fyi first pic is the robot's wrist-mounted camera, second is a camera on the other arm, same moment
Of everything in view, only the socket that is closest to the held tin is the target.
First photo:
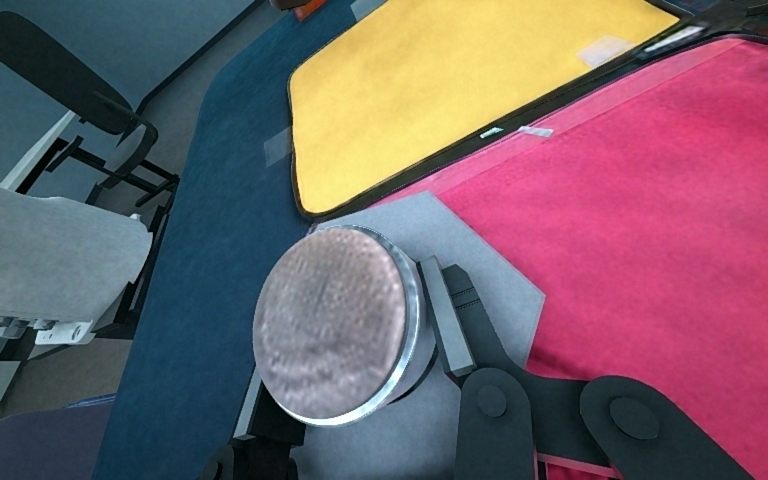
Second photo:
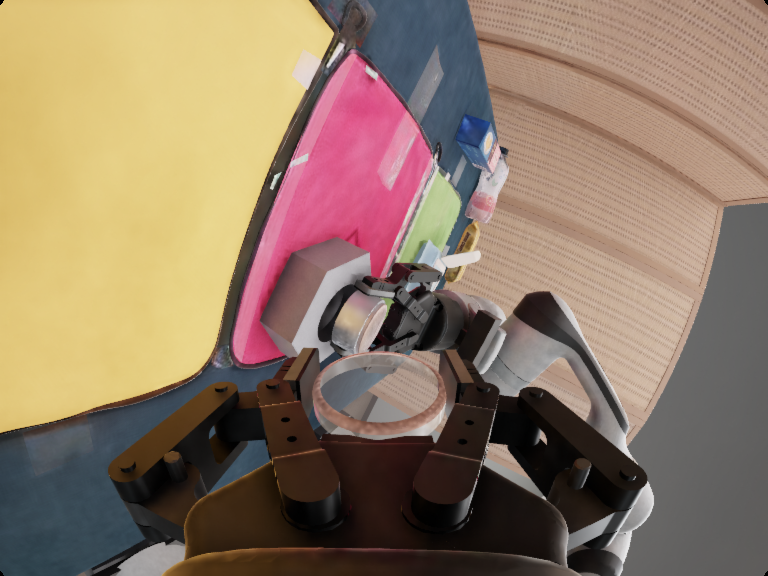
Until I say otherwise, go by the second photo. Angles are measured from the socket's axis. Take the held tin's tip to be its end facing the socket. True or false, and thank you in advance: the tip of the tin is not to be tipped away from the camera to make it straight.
False
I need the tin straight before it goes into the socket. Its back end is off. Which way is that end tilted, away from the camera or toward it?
Away from the camera.
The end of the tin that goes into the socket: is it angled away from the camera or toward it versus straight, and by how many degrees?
Toward the camera, 4°
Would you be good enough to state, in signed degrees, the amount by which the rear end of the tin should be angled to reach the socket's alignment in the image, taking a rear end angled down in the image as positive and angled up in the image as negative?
+2°
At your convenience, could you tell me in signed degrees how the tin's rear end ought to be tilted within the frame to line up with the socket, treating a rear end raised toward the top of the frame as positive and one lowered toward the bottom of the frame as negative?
-2°
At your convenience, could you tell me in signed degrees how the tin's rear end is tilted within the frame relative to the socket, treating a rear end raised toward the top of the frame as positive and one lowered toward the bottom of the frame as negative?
+2°
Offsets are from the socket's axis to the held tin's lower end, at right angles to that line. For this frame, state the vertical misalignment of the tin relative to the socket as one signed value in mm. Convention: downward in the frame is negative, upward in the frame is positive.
+2.6 mm
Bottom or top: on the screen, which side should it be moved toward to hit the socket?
bottom
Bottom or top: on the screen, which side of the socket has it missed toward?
top
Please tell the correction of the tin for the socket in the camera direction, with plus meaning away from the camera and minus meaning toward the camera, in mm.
-0.7 mm
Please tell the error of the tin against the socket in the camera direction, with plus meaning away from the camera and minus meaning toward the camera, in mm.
+0.7 mm
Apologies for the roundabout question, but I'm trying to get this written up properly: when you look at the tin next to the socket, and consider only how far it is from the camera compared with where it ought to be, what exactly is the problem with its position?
It's too far from the camera
